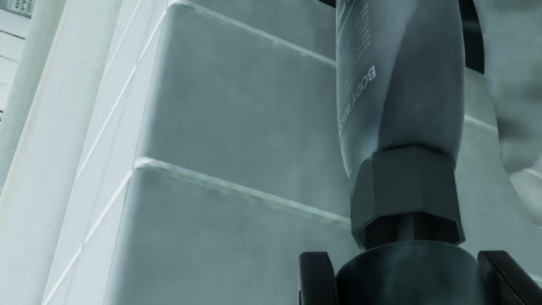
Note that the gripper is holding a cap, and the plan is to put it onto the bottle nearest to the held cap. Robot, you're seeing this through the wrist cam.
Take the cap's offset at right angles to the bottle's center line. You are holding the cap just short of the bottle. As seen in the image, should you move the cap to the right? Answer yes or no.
Yes
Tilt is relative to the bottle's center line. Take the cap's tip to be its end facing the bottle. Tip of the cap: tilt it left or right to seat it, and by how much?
Right by 3°
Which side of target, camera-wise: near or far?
Near.
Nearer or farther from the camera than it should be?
nearer
